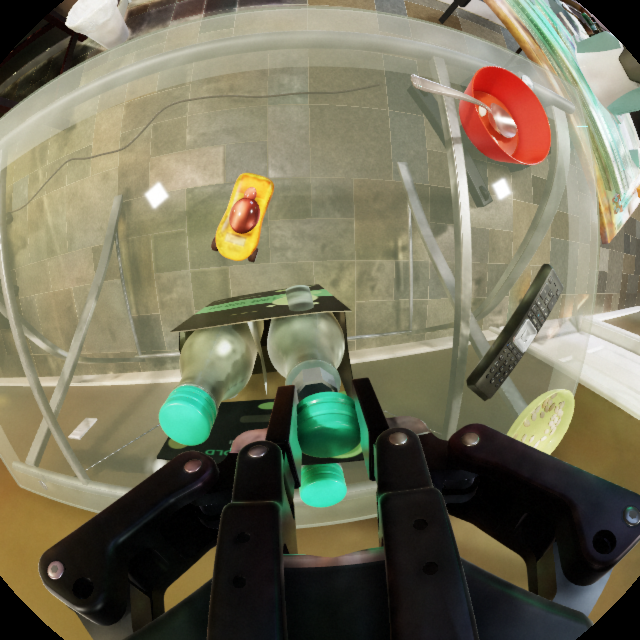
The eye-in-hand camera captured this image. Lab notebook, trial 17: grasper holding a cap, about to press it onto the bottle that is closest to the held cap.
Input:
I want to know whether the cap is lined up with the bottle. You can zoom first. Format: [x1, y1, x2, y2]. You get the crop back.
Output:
[270, 360, 370, 460]
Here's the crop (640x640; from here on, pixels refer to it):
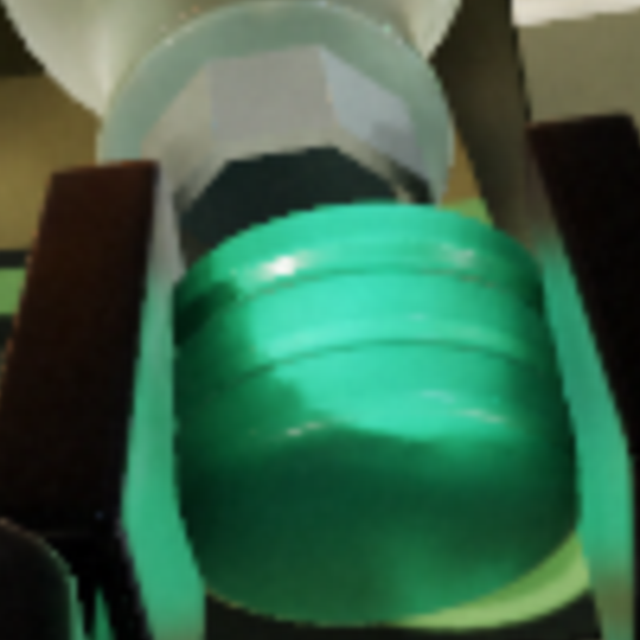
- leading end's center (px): (354, 327)
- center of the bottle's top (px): (297, 257)
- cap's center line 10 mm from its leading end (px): (371, 458)
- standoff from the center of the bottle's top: 0.60 cm
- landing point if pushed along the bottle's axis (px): (342, 278)
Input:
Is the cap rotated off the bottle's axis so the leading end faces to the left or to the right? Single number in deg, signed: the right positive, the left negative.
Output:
4
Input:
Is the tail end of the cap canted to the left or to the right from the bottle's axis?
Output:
left
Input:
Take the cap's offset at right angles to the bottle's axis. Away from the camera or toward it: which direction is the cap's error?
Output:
Away from the camera.
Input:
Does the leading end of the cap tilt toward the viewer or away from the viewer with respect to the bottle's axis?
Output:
toward
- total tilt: 19°
